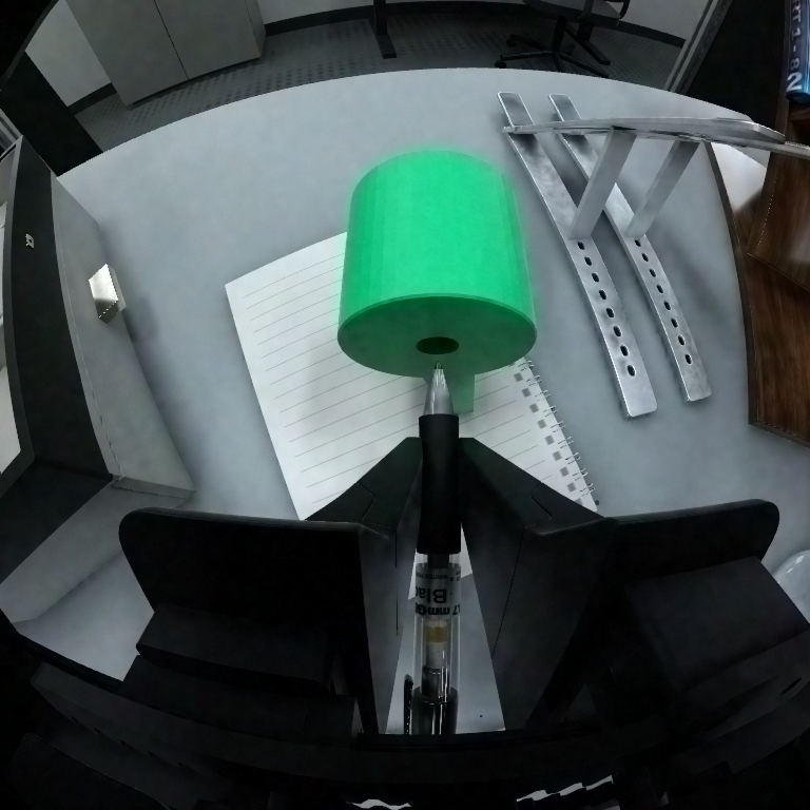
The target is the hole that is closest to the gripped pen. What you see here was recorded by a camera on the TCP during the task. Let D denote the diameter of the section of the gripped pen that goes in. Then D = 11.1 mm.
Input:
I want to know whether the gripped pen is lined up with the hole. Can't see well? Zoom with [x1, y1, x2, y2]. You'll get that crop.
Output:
[350, 310, 550, 510]
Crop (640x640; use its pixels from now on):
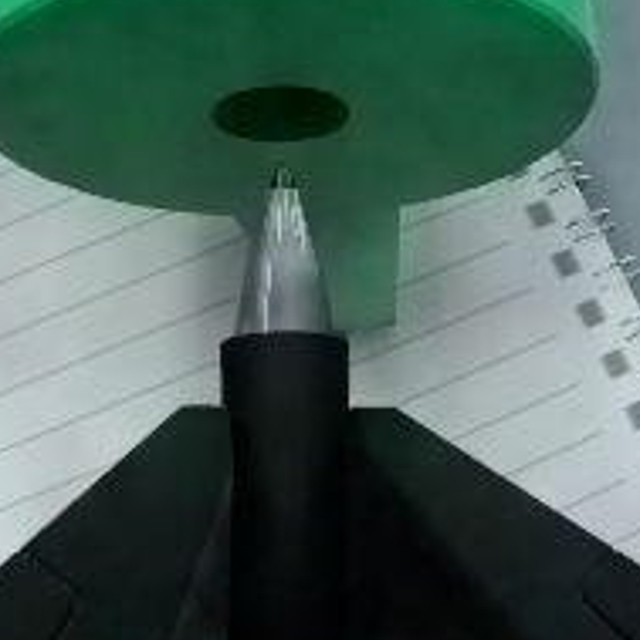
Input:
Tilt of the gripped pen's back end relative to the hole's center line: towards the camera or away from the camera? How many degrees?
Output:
0.9 degrees away
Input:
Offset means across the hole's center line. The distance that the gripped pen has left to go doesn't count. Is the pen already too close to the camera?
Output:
No
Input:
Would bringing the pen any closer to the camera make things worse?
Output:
No
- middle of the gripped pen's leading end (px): (282, 163)
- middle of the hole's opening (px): (280, 115)
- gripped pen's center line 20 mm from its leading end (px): (284, 382)
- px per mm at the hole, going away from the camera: 4.6
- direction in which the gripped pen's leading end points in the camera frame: [0.01, -0.97, 0.25]
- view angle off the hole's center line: 66.4 degrees
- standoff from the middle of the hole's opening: 2.7 mm
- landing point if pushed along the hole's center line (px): (282, 135)
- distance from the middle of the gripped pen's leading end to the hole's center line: 4.6 mm
